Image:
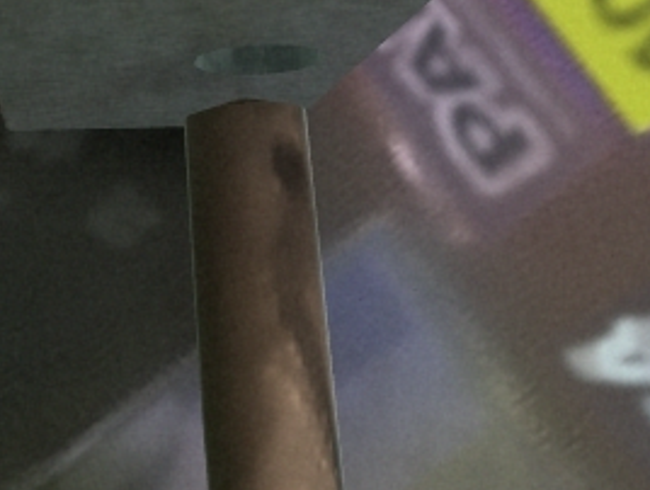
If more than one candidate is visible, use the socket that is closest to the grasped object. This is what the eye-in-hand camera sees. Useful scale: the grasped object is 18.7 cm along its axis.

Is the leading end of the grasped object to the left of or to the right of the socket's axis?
left
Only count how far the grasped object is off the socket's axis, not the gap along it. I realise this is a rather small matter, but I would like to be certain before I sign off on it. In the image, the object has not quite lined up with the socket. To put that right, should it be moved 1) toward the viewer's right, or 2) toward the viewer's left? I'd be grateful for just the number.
1
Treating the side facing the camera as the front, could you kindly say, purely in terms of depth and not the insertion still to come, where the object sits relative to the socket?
In front of it
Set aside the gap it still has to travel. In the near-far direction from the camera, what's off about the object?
It's too near the camera.
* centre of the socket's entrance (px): (259, 60)
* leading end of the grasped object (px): (246, 97)
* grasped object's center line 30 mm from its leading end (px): (262, 368)
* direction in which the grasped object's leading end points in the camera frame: [-0.07, -0.96, 0.27]
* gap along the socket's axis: 4.9 mm
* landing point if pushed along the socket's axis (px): (244, 56)
